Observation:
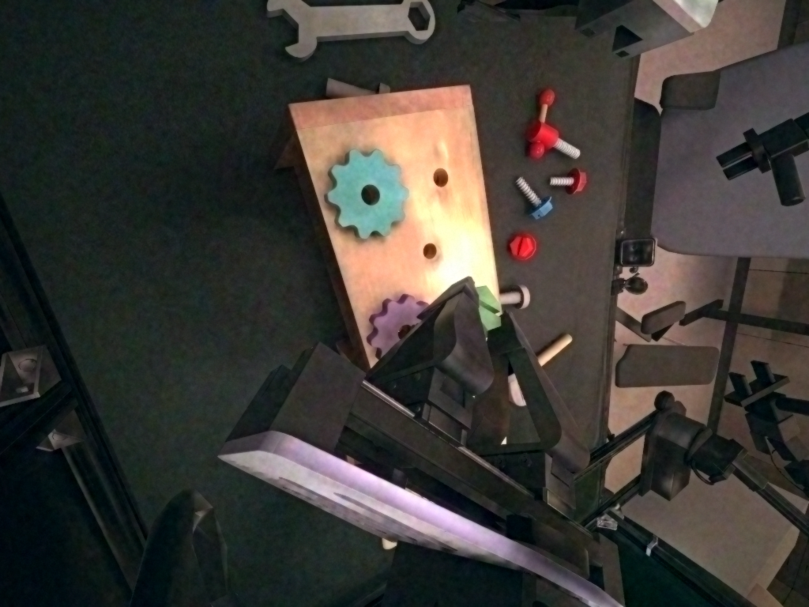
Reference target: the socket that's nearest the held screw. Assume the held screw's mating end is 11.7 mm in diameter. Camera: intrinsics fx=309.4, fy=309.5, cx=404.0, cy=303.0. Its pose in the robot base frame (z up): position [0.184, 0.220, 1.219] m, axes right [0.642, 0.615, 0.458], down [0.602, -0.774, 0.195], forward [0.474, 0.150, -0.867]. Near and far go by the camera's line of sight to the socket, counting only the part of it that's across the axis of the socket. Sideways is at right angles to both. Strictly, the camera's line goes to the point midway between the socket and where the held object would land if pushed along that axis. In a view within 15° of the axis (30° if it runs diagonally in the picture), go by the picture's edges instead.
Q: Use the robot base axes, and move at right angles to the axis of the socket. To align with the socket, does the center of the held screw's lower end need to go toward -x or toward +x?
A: +x

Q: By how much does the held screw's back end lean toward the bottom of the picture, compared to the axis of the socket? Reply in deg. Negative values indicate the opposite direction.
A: -33

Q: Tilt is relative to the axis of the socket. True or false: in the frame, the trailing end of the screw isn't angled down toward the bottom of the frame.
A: True

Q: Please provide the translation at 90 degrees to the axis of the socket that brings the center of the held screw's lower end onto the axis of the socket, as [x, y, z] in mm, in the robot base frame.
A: [2.3, -3.2, 0.0]

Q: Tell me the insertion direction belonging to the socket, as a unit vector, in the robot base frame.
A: [0.00, 0.00, -1.00]

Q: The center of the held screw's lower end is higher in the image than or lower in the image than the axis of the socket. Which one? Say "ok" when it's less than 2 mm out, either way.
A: Higher

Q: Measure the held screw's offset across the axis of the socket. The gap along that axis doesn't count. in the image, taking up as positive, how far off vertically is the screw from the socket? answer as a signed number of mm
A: +3.5 mm

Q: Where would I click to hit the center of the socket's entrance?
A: [405, 333]

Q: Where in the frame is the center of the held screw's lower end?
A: [414, 332]

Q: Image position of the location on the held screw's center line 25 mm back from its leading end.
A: [442, 322]

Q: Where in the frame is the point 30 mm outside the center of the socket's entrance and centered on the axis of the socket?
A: [427, 346]

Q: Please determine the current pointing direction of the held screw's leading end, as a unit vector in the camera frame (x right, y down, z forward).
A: [-0.65, 0.31, 0.70]

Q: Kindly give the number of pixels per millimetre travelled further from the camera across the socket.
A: 1.2

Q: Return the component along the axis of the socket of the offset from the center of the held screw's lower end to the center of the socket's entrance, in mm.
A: 12.3

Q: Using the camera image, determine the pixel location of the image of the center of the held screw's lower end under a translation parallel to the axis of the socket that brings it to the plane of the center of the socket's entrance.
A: [406, 327]
